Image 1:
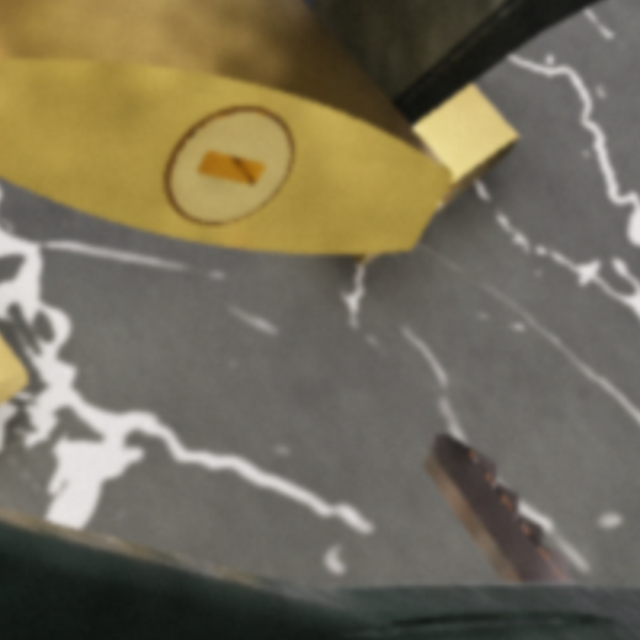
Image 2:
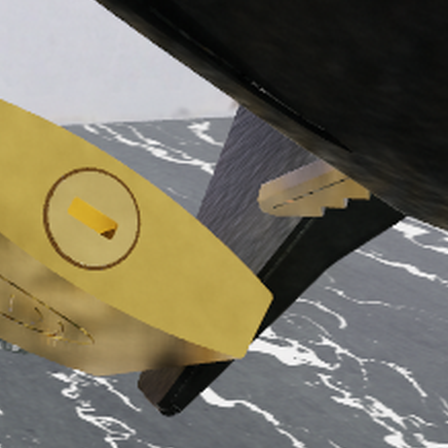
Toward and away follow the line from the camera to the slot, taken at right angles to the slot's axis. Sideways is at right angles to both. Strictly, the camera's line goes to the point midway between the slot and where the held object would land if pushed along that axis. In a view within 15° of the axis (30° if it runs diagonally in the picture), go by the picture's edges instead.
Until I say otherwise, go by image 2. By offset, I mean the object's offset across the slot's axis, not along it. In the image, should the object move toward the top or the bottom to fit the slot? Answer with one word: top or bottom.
top

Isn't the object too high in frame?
No

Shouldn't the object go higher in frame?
Yes

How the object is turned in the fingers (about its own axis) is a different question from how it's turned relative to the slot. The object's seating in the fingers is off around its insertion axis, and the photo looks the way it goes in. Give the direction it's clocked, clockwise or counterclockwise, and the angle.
counterclockwise, 15.0°

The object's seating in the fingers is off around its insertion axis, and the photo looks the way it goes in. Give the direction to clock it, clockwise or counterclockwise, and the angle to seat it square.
clockwise, 15.0°

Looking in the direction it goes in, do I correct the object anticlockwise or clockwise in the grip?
clockwise

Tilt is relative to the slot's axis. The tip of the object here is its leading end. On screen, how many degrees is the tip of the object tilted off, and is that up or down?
2.3°, down

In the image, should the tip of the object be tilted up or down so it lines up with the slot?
up

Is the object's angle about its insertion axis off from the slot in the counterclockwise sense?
Yes.

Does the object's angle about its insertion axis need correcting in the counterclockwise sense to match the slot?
No.

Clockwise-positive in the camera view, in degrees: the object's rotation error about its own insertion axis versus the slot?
-13.6°
